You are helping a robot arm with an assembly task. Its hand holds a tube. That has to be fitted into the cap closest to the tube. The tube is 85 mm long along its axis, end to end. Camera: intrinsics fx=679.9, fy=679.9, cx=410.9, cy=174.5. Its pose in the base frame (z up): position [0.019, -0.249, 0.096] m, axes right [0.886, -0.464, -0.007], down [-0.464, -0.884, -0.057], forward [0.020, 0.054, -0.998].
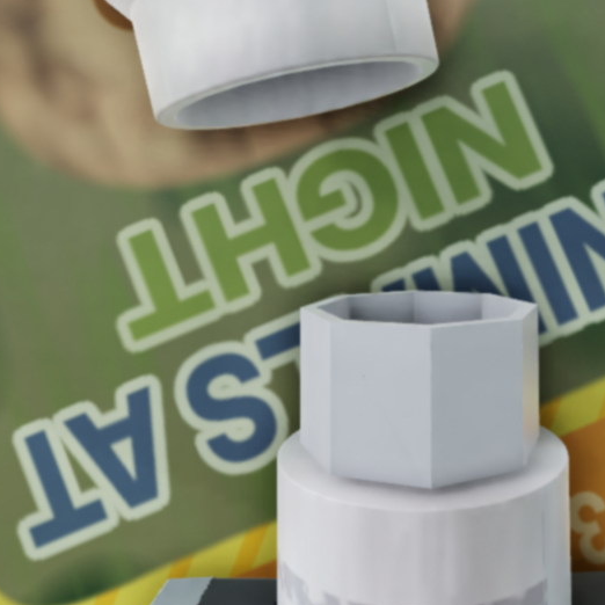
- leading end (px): (420, 305)
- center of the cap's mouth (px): (302, 97)
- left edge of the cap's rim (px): (178, 123)
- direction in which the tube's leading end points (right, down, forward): [-0.01, -1.00, 0.04]
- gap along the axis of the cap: 23.3 mm
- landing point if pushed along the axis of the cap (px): (370, 81)
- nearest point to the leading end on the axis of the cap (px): (351, 319)
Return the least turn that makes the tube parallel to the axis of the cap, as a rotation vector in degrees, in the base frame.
[1, -1, 12]
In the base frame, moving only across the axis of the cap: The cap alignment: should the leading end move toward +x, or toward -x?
-x
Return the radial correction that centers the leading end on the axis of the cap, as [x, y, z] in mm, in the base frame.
[-6.9, 1.9, -0.3]
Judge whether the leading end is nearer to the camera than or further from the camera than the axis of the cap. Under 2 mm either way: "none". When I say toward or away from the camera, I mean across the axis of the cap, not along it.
none
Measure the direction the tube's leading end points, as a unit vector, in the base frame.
[0.46, 0.89, 0.02]
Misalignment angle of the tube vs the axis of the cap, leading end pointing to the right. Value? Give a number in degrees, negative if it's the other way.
12
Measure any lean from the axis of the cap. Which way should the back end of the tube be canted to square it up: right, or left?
It should be canted right.
